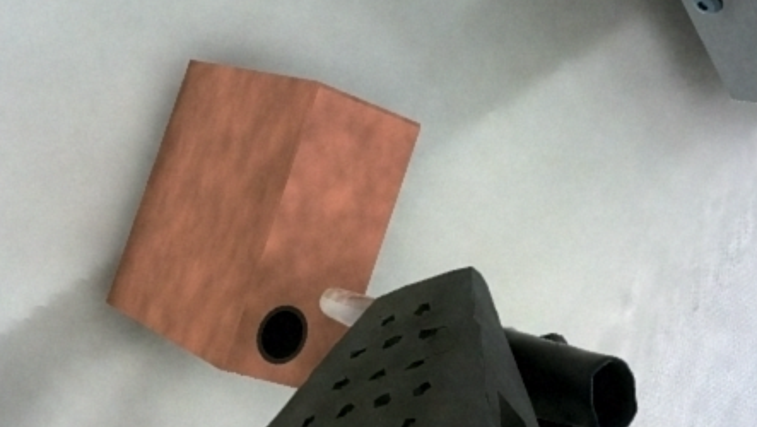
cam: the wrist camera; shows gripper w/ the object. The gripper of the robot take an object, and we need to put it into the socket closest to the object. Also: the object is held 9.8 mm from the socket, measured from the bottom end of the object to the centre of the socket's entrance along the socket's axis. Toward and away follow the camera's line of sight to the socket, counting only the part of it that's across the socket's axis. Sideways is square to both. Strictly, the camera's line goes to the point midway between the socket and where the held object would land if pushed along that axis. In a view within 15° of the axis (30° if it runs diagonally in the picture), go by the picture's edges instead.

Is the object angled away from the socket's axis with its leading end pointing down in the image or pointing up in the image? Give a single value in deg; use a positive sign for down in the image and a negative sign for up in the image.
+5
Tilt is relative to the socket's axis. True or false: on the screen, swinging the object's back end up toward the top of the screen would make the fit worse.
True
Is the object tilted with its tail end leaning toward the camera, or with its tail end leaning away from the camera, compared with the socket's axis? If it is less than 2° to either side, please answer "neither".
neither
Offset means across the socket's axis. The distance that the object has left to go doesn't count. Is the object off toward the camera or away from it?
toward
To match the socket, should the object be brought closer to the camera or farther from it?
Farther
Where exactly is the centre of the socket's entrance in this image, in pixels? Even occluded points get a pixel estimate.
[282, 334]
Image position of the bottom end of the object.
[328, 300]
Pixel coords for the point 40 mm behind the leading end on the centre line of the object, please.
[582, 374]
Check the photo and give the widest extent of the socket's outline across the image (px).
50 px
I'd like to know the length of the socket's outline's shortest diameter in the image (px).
39 px
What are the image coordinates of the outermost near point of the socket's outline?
[264, 326]
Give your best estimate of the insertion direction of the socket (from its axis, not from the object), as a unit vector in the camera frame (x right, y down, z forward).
[-0.54, -0.12, 0.84]
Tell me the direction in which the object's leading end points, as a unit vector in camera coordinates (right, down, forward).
[-0.58, -0.06, 0.81]
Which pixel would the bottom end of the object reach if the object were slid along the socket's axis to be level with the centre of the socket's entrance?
[285, 282]
